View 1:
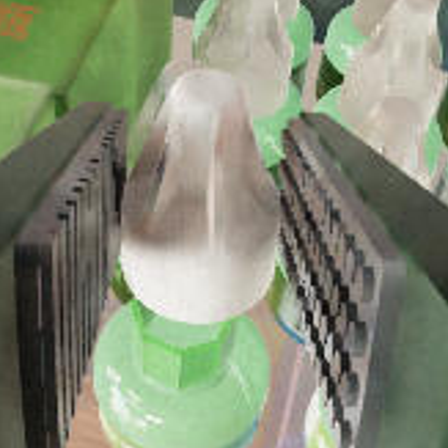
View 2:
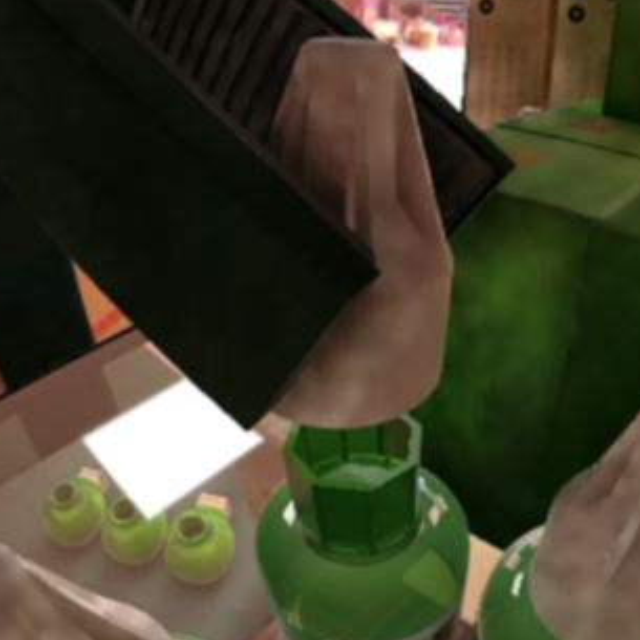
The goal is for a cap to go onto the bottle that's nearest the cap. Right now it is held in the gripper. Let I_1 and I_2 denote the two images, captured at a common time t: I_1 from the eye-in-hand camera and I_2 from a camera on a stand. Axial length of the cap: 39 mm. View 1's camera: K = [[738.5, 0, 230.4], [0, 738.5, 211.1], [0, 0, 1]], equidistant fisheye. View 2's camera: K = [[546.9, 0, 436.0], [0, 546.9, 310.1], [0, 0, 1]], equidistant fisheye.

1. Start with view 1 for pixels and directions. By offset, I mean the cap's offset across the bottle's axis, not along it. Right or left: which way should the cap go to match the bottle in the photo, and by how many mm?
Left, 2.0 mm
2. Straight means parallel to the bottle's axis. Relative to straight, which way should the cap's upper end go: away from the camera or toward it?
Its upper end should go toward the camera.
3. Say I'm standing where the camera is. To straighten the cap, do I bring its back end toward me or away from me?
Toward
